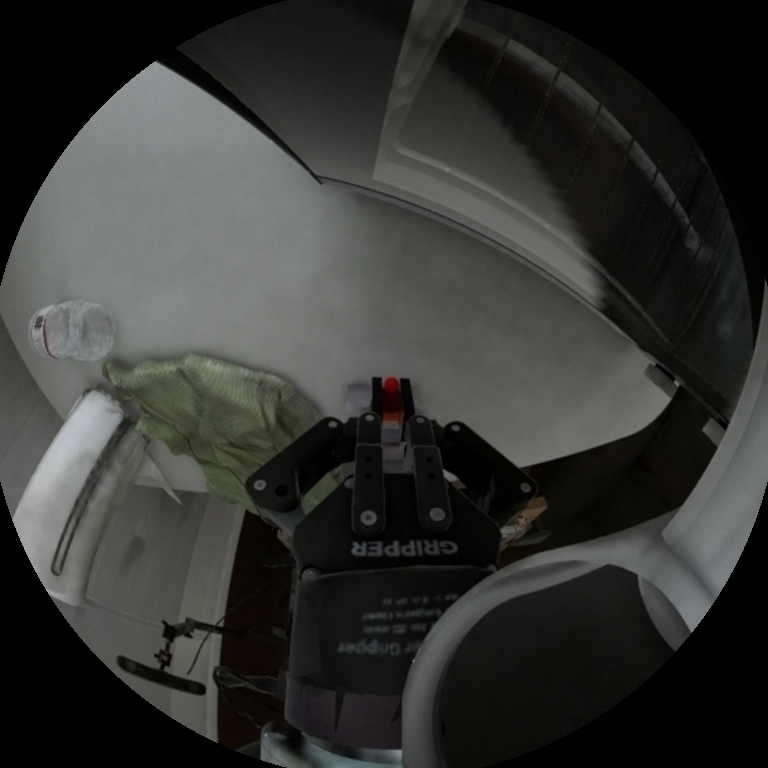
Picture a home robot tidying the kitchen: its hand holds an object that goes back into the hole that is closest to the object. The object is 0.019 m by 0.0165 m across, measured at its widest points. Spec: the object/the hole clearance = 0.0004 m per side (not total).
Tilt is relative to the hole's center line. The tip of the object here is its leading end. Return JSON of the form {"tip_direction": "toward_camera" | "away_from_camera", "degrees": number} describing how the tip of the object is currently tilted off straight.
{"tip_direction": "toward_camera", "degrees": 4}
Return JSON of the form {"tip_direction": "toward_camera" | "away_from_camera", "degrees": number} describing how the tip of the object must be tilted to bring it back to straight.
{"tip_direction": "away_from_camera", "degrees": 4}
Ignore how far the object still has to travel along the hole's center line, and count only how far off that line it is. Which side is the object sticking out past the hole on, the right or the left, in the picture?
left
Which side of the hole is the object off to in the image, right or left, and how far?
Left, 2.8 mm
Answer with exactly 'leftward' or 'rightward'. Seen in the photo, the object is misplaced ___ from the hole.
leftward
